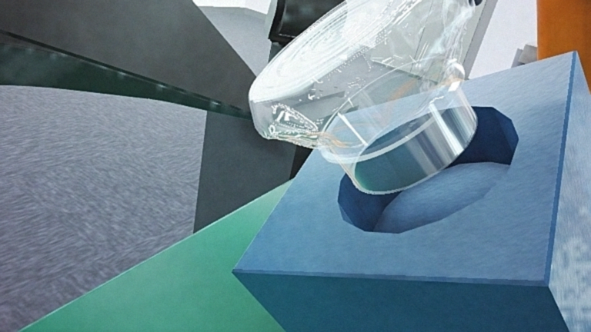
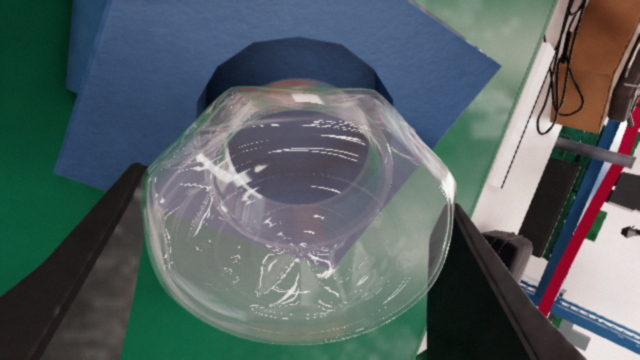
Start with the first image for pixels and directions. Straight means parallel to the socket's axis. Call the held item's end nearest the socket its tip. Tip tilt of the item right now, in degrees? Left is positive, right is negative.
-3°

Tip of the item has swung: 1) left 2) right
2
